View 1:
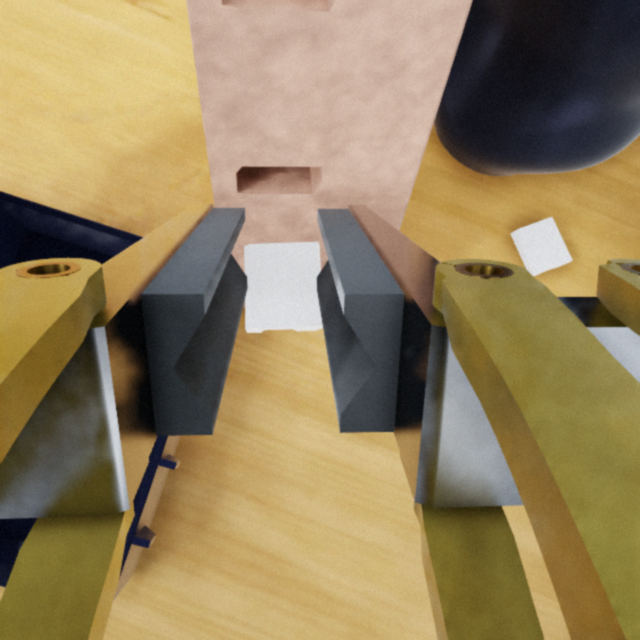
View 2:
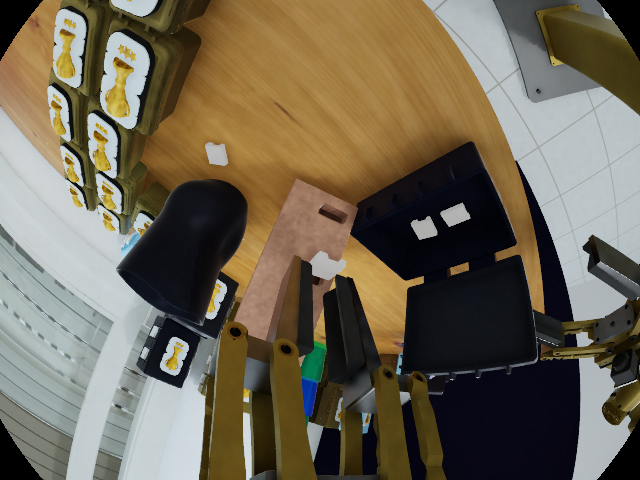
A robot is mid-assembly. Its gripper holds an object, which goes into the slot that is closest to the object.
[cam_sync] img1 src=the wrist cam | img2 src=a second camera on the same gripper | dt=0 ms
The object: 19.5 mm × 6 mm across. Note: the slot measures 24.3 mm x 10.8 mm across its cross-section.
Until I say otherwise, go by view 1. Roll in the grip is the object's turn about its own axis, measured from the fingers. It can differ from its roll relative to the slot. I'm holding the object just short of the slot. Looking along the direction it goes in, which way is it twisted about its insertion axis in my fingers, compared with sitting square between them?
Counterclockwise

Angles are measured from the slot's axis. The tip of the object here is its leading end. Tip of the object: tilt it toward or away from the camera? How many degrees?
Away, 17°

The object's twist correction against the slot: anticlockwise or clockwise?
The twist correction is clockwise.

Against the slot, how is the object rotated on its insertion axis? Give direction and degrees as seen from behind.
Anticlockwise 4°
